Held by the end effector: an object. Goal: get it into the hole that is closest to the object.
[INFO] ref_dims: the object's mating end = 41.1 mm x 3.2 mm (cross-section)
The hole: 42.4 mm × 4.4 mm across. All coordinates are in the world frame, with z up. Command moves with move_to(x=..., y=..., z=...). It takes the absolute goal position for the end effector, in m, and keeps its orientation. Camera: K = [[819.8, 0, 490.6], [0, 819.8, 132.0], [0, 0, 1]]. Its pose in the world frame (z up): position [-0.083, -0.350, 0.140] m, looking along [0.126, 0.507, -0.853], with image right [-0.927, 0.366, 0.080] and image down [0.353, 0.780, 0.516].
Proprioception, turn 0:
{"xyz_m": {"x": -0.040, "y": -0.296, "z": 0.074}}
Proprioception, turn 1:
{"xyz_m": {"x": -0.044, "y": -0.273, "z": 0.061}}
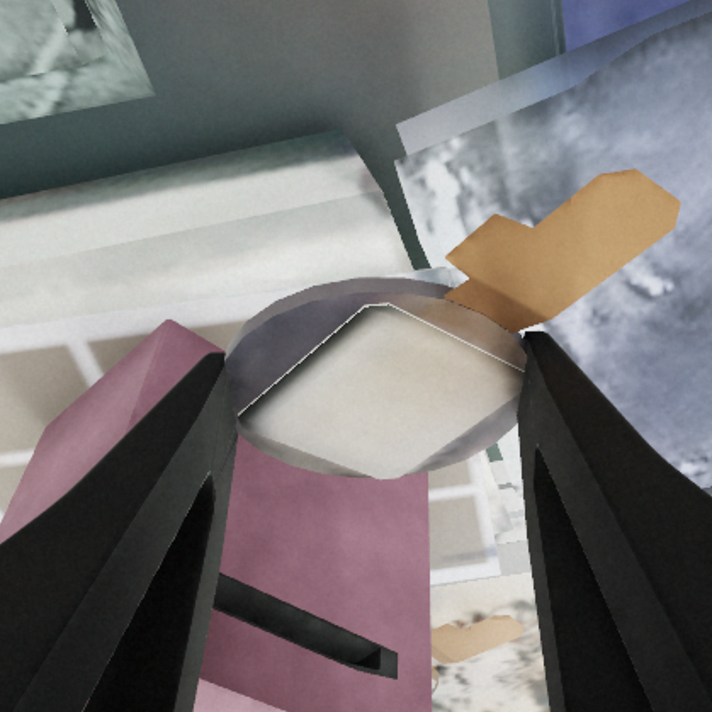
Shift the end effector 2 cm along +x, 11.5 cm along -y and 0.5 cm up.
move_to(x=-0.024, y=-0.388, z=0.066)

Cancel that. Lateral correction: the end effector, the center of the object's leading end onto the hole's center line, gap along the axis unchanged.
move_to(x=-0.048, y=-0.262, z=0.072)
